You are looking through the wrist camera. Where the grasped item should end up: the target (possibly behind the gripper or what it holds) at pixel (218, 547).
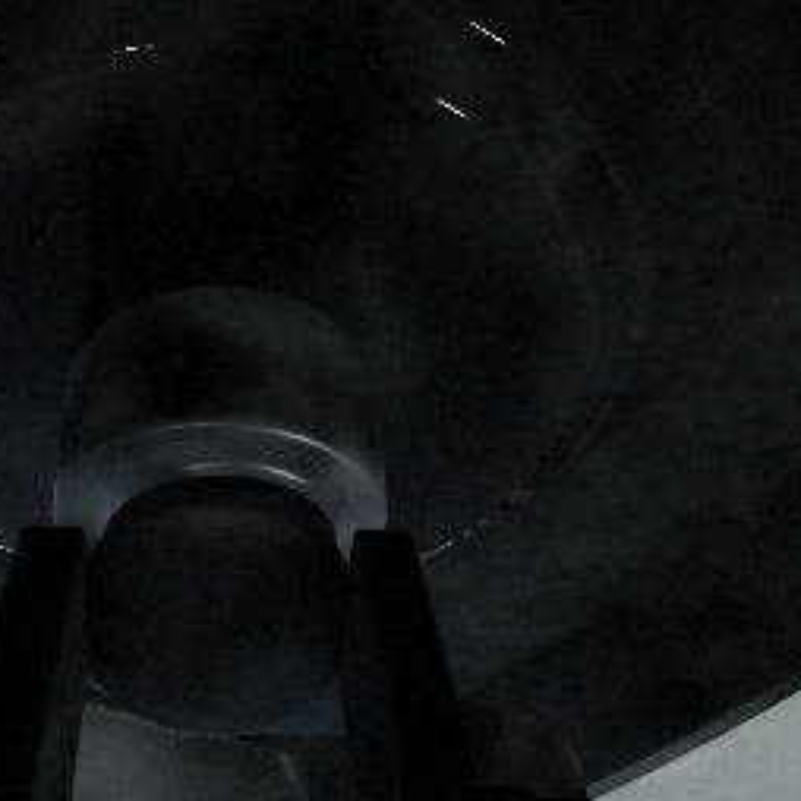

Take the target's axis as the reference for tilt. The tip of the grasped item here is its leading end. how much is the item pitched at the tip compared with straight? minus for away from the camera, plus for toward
-27°
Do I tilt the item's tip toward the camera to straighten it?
Yes.
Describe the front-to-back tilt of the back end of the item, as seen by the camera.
Leaning toward the camera
